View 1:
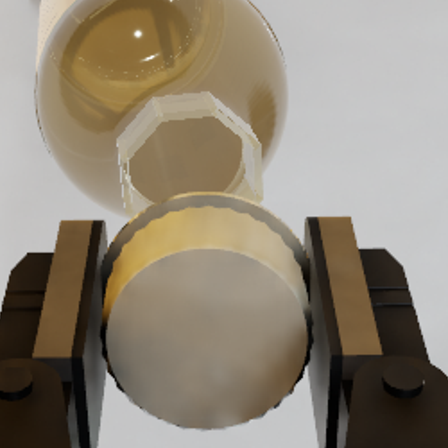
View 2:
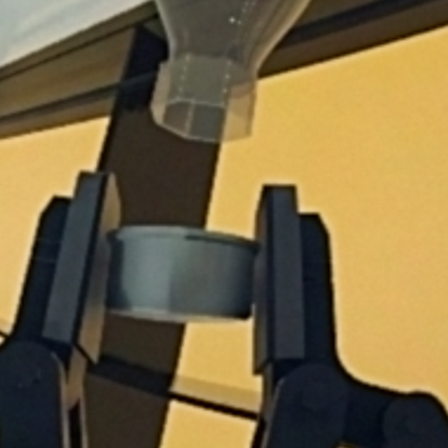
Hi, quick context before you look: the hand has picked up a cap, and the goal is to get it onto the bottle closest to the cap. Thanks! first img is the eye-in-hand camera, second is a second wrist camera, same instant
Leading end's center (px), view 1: [205, 294]
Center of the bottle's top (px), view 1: [192, 179]
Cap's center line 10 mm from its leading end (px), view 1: [206, 322]
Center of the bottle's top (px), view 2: [202, 122]
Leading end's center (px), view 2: [183, 244]
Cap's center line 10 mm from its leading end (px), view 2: [179, 289]
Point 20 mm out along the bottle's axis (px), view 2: [186, 199]
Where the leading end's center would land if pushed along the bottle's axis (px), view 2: [210, 110]
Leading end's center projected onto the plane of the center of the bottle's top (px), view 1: [183, 223]
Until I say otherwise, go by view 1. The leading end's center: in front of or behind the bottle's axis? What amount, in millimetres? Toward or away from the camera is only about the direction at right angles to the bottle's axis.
7 mm behind
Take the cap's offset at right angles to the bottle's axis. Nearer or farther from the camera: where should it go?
nearer
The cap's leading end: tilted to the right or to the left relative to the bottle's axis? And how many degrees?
6.6° right
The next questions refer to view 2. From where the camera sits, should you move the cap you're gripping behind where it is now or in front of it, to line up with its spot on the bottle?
Behind
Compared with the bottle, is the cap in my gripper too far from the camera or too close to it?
It's too close to the camera.
